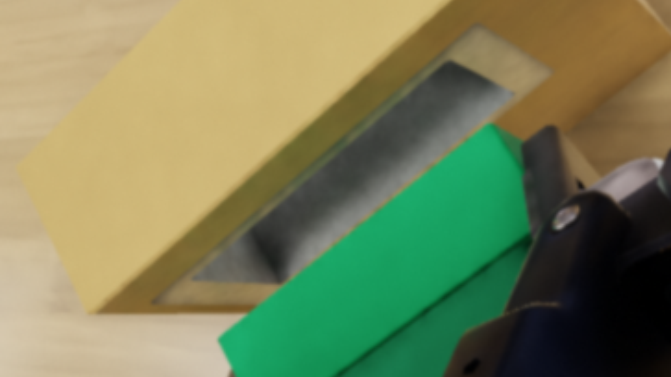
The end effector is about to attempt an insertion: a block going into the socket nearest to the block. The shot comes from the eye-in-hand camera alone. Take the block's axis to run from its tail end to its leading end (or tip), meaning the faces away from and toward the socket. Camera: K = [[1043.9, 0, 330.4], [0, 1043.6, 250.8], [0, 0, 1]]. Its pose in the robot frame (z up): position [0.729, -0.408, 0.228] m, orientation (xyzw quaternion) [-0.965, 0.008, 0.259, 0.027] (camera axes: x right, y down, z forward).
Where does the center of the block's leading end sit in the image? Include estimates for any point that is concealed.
(386, 248)
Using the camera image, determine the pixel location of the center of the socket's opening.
(354, 186)
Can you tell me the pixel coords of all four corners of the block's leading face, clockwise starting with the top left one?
(214, 339), (489, 120), (554, 158), (306, 345)
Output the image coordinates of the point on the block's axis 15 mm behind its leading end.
(426, 316)
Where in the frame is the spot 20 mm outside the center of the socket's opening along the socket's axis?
(407, 273)
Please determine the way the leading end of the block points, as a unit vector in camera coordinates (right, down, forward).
[-0.45, -0.81, 0.38]
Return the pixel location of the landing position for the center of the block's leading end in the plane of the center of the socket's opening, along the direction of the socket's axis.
(347, 184)
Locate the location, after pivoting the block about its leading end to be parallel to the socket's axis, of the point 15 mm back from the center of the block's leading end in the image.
(428, 316)
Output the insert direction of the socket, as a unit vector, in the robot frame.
[-0.56, 0.83, 0.00]
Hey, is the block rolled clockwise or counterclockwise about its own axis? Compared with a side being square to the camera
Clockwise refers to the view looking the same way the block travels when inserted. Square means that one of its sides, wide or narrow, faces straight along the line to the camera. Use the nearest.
counterclockwise
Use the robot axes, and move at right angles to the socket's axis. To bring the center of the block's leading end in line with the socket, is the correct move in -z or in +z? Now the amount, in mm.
3 mm -z
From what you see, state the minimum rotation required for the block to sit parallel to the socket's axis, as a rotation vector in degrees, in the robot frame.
[3, 2, 0]
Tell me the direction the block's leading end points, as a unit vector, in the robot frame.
[-0.56, 0.83, -0.06]
